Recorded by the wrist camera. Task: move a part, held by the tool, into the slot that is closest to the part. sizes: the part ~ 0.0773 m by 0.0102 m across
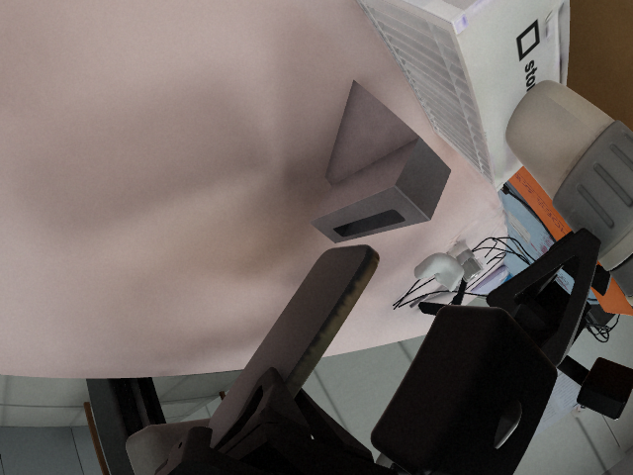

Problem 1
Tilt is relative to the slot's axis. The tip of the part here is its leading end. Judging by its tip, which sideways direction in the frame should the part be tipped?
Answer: Left
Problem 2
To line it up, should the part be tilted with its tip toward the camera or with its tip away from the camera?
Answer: Tilt it 5° with its tip away from the camera.
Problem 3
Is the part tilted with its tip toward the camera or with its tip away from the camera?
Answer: It's tilted 5° with its tip toward the camera.
